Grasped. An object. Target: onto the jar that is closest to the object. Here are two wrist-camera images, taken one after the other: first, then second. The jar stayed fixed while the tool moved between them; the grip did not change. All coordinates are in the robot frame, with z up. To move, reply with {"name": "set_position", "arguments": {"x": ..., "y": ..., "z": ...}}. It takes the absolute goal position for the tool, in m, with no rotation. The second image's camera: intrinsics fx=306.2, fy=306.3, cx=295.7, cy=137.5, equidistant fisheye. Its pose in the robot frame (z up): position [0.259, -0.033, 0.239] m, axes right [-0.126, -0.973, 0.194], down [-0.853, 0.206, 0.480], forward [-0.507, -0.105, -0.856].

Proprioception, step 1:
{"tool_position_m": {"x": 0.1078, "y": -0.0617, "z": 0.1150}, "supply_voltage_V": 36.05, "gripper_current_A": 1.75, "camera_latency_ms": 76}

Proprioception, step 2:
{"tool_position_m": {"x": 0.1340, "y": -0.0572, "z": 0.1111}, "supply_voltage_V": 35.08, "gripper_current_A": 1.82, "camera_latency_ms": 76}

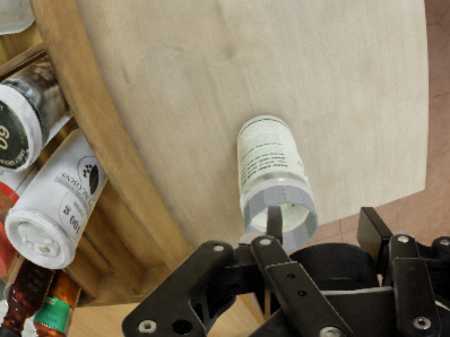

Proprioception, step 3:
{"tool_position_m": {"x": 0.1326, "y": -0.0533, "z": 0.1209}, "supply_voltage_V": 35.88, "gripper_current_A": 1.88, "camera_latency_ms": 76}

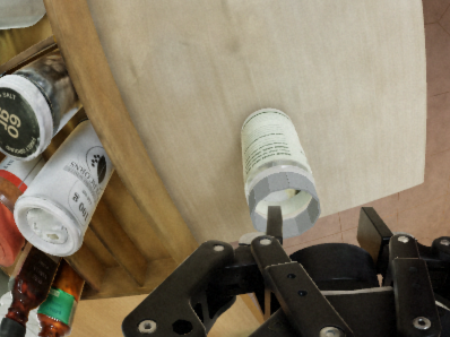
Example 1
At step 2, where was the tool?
{"x": 0.1340, "y": -0.0572, "z": 0.1111}
